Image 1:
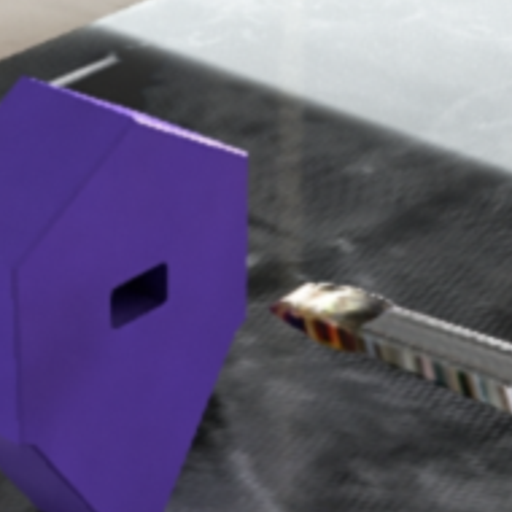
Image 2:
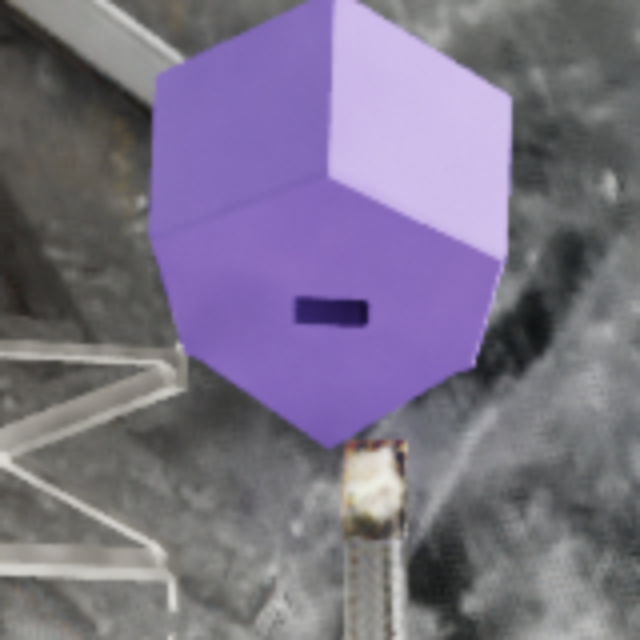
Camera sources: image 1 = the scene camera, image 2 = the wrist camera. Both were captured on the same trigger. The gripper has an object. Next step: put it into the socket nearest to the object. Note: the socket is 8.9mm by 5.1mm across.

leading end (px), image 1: (287, 296)
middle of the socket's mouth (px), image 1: (139, 295)
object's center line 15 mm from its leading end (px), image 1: (408, 341)
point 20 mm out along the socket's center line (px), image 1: (285, 359)
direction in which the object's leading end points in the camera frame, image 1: [-0.76, -0.27, 0.59]
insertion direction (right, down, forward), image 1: [-0.74, -0.30, 0.60]
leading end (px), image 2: (375, 441)
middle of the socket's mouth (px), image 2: (329, 312)
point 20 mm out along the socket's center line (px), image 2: (323, 491)
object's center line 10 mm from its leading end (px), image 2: (375, 533)
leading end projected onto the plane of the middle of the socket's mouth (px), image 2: (380, 296)
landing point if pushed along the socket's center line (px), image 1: (174, 249)
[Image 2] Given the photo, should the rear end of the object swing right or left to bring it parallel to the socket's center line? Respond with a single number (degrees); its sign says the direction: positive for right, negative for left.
-1.7
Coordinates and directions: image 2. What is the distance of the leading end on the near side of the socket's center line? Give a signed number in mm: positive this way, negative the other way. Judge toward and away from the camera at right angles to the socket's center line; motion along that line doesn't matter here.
3.3
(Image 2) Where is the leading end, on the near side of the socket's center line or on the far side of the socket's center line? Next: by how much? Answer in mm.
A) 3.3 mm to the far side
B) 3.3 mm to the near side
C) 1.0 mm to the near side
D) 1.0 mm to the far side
B
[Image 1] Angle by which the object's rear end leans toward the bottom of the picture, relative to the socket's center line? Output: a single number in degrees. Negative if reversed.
-2.1
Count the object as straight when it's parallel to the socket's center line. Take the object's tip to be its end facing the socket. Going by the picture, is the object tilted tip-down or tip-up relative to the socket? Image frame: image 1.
tip-down
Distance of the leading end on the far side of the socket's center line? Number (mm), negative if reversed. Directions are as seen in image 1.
2.5
